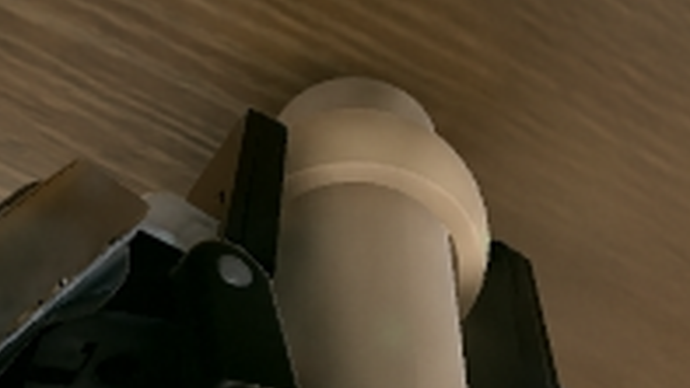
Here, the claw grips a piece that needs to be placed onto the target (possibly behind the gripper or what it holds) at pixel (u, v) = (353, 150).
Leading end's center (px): (354, 211)
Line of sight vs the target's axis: 32.4 deg
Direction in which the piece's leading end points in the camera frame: [-0.05, -0.49, 0.87]
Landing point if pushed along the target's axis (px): (354, 159)

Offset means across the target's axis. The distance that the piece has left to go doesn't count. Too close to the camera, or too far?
Too far.

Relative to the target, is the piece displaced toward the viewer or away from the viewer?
Away from the viewer
